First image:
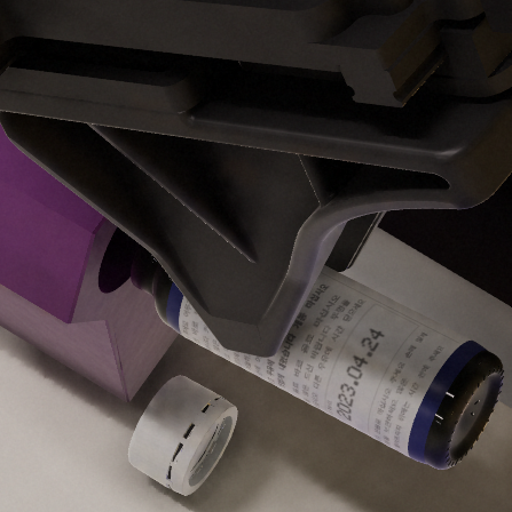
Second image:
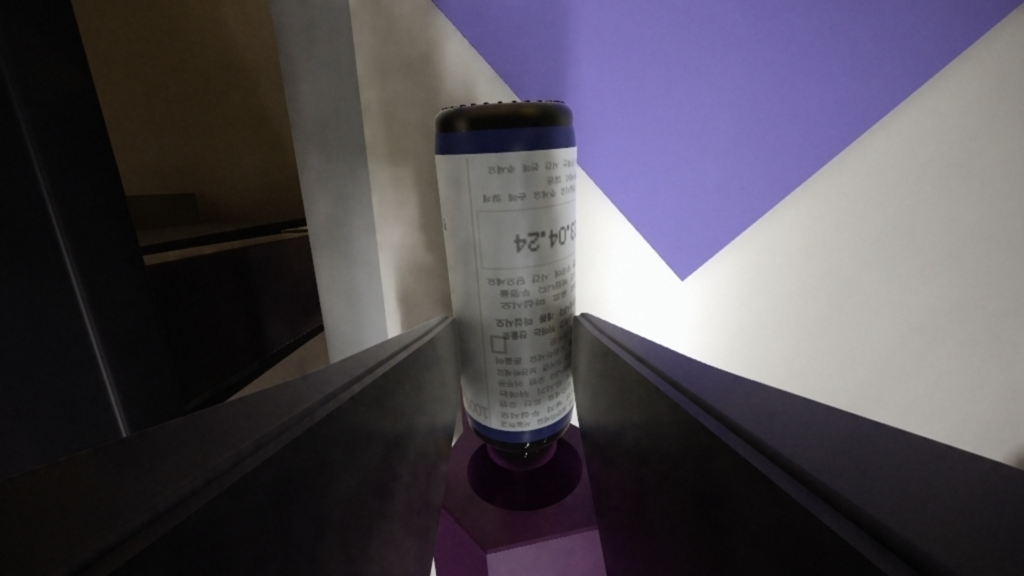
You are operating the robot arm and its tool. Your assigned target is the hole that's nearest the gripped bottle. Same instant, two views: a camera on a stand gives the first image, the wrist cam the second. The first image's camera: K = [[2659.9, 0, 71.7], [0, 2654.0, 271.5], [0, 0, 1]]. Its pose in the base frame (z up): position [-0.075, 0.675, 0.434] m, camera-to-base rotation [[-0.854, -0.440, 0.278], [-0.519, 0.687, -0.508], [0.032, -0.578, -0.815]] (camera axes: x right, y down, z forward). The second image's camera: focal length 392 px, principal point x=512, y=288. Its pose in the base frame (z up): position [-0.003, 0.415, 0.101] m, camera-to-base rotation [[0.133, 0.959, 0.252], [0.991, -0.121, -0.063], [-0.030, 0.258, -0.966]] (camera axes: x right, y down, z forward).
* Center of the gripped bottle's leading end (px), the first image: x=155, y=249
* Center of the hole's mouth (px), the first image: x=137, y=233
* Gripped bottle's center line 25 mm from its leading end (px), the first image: x=264, y=306
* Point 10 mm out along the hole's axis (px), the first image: x=180, y=259
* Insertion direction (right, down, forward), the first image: [-0.82, -0.49, 0.31]
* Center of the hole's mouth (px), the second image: x=524, y=464
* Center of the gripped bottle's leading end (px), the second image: x=521, y=443
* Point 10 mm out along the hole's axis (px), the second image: x=521, y=426
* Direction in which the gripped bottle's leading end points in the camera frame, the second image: [0.05, 0.93, 0.36]
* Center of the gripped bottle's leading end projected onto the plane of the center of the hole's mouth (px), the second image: x=522, y=457
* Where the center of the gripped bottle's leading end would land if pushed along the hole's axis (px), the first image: x=137, y=239

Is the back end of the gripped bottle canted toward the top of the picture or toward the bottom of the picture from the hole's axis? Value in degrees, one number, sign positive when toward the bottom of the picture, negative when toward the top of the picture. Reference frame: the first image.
-3

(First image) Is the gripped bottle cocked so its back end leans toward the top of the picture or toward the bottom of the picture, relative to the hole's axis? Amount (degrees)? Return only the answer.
3° up

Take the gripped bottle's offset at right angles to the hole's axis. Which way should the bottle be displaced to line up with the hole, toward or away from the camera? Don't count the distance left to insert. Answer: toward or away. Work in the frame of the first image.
toward

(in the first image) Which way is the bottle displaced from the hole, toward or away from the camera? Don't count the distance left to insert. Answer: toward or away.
away

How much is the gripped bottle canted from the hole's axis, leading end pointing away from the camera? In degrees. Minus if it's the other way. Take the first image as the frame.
6

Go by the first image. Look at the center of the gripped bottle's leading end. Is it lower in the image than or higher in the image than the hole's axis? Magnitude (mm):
1 mm lower
